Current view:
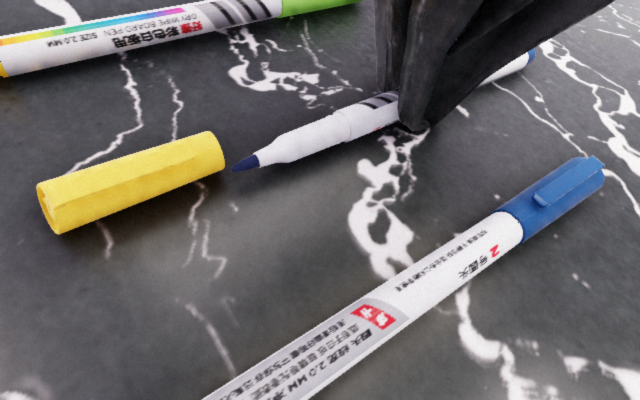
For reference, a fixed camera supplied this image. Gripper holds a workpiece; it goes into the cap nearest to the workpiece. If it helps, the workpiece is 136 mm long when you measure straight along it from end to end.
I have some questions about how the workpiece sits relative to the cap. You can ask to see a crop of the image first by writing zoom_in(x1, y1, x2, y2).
zoom_in(180, 70, 350, 240)
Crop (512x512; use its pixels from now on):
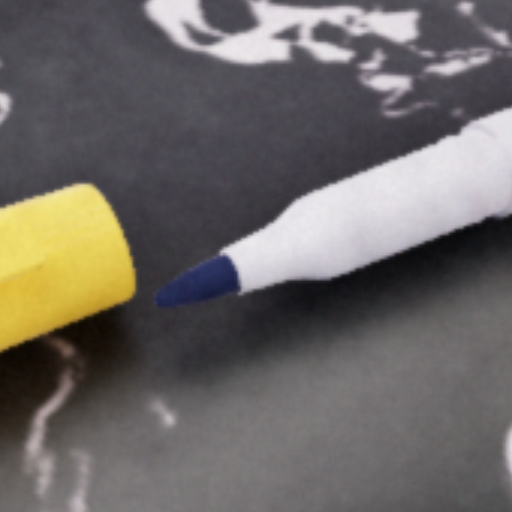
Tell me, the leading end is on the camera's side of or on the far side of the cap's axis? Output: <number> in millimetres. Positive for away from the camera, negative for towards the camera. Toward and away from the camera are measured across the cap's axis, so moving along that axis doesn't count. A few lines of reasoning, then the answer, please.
Leading end at (154, 302), cap at (107, 241)
Gap along the axis ≈ 0.4 mm
Pushed straight in, it lands at (149, 304)
Its miss has a component of 15.9 px towards the camera
Scale that way ≈ 3.32 px/mm
Offset = 15.9 / 3.32 = 4.8 mm
Final answer: -4.8
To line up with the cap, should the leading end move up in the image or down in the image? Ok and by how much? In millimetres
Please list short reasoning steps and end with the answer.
Leading end at (154, 302), cap at (107, 241)
Gap along the axis ≈ 0.4 mm
Pushed straight in, it lands at (149, 304)
Its miss has a component of 73.5 px down in the image
Scale that way ≈ 11.64 px/mm
Offset = 73.5 / 11.64 = 6.3 mm
Final answer: up, 6.3 mm
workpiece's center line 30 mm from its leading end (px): (430, 192)
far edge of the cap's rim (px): (94, 247)
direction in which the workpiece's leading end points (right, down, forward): [-0.80, 0.39, -0.46]
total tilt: 1°
